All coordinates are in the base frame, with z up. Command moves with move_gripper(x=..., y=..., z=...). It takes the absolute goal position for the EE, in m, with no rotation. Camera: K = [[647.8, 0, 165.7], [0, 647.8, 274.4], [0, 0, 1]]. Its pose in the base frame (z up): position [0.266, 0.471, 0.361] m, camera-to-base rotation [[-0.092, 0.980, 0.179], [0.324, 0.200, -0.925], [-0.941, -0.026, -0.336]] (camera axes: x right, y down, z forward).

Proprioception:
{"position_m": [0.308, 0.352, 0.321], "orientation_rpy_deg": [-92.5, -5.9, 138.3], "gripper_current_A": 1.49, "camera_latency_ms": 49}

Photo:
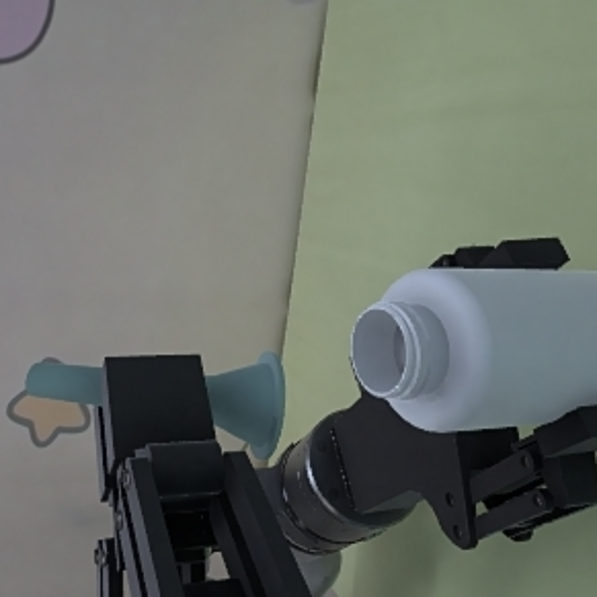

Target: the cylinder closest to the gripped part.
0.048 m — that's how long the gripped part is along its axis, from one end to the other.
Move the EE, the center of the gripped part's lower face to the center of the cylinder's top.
move_gripper(x=0.304, y=0.331, z=0.279)

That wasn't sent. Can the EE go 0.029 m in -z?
move_gripper(x=0.308, y=0.352, z=0.292)
